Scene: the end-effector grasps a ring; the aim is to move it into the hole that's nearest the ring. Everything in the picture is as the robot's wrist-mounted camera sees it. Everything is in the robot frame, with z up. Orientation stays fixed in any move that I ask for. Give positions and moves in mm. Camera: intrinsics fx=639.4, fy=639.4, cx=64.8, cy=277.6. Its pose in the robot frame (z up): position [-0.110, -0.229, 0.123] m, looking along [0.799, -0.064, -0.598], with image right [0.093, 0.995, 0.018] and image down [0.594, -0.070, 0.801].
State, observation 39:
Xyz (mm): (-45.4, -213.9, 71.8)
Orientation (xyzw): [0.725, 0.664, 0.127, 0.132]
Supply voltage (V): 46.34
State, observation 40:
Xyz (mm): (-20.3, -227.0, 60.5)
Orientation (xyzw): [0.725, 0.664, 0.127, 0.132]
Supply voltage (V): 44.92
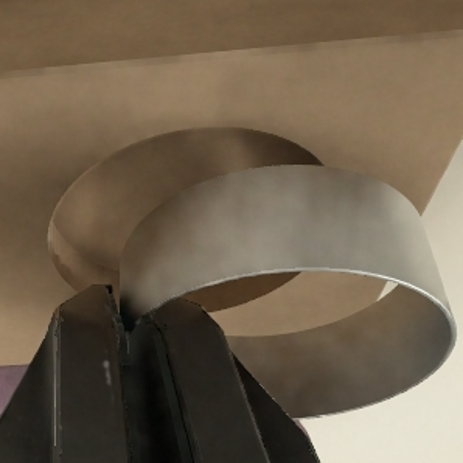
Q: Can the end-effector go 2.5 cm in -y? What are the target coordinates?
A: (-20.3, -252.0, 60.5)

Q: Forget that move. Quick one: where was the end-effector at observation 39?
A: (-45.4, -213.9, 71.8)
